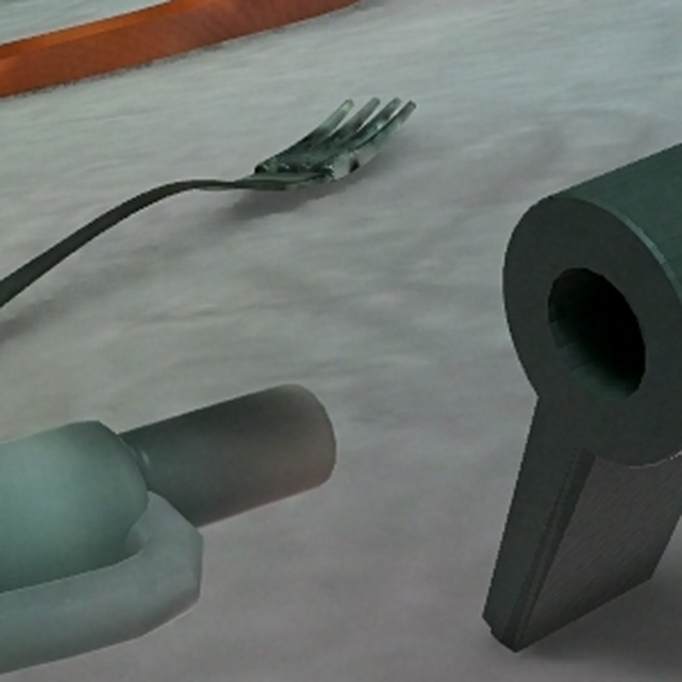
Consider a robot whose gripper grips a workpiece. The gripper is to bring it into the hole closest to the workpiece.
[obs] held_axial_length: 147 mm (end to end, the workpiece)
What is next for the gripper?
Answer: Tilt the workpiece's rear end 4 degrees toward the bottom of the picture and 2 degrees to the far side, pivoting on its leading end. Move the workpiece 3 mm toward the bottom of the picture and 4 mm to the near side. Then push it straight in.
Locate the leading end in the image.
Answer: (313, 431)
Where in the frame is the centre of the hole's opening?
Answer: (595, 334)
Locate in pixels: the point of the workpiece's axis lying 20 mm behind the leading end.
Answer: (134, 493)
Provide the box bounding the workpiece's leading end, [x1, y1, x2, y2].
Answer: [282, 379, 345, 482]
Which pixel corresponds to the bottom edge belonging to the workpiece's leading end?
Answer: (332, 482)
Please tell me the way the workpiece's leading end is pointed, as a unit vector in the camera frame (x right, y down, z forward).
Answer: [0.77, -0.31, 0.56]
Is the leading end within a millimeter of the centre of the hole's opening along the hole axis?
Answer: no
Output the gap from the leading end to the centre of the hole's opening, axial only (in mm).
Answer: 33
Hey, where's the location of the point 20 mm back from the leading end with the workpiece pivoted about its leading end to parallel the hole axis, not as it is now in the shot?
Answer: (137, 509)
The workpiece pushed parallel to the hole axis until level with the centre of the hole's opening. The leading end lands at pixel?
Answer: (561, 320)
